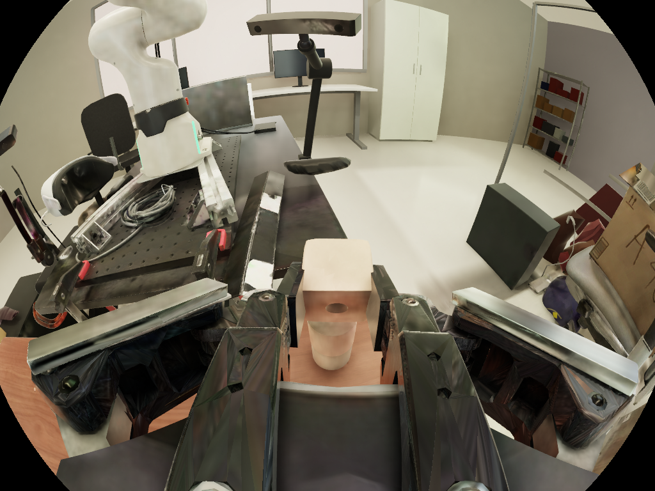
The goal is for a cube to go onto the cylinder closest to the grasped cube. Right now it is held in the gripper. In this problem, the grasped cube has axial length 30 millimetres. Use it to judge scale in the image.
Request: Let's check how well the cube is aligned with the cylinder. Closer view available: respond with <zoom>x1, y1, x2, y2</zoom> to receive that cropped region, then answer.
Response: <zoom>270, 220, 430, 380</zoom>
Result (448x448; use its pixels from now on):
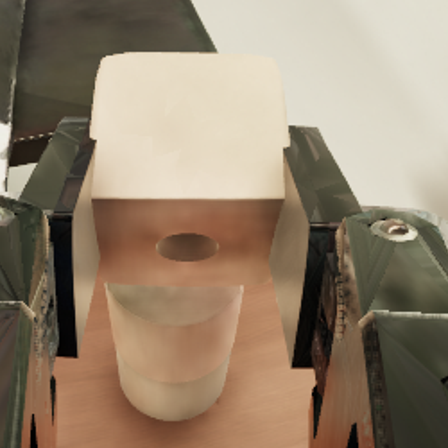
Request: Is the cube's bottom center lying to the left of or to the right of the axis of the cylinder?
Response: right
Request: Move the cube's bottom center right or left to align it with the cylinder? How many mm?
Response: left, 2 mm
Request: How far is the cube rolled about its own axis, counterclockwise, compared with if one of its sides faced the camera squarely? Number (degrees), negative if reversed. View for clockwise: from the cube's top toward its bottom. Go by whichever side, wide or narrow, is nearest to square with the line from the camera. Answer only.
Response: 1.9
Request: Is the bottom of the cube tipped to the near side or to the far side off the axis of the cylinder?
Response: far side
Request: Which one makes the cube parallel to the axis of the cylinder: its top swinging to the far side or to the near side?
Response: far side
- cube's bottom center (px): (185, 218)
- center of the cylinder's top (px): (174, 262)
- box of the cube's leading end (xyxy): [99, 155, 270, 287]
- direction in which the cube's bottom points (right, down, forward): [0.01, 0.67, 0.75]
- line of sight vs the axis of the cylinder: 33.3°
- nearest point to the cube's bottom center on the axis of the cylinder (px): (174, 219)
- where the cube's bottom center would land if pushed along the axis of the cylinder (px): (184, 261)
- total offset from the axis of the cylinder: 2 mm
